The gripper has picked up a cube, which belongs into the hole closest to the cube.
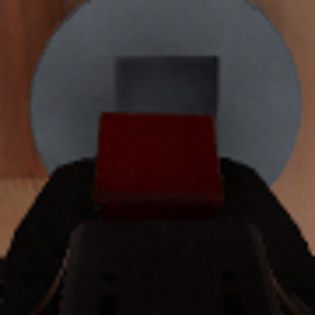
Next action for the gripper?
Tilt the cube's back end 18° nearer to the camera, pivoting on its leading end. Turn it 2° anticlockwise, as seen from its back end. Move the cube 4 mm to the right and 2 mm nearer to the camera. Then guide it straight in.
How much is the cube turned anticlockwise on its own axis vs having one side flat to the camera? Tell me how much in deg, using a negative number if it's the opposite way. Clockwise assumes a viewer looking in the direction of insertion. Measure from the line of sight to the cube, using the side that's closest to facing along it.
-3
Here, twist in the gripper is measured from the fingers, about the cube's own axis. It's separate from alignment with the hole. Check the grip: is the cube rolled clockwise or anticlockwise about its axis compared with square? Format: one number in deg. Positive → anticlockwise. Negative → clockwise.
-2
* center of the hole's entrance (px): [166, 109]
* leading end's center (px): [154, 156]
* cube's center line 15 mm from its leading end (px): [154, 200]
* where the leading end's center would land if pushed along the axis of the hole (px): [152, 116]
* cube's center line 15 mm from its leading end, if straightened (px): [155, 183]
